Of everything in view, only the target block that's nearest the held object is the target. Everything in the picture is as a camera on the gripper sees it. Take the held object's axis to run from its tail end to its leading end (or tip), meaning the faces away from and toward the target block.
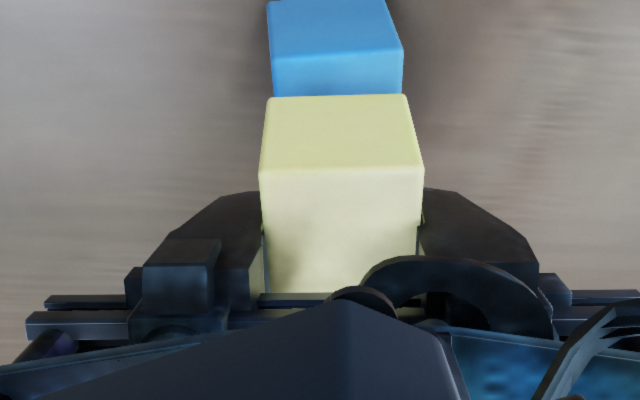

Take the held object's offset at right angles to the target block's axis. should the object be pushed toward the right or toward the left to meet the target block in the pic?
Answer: toward the right

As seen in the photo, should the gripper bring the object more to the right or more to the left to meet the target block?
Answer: It should bring it more to the right.

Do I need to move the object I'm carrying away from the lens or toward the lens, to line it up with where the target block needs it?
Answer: I need to move it toward the lens.

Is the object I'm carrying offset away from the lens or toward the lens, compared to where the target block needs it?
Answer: It's offset away from the lens.

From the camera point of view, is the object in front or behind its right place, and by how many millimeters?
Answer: Behind, 2.8 mm

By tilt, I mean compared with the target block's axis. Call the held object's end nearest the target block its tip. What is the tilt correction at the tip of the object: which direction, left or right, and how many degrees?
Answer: Left, 4°

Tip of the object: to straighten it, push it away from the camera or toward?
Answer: Toward
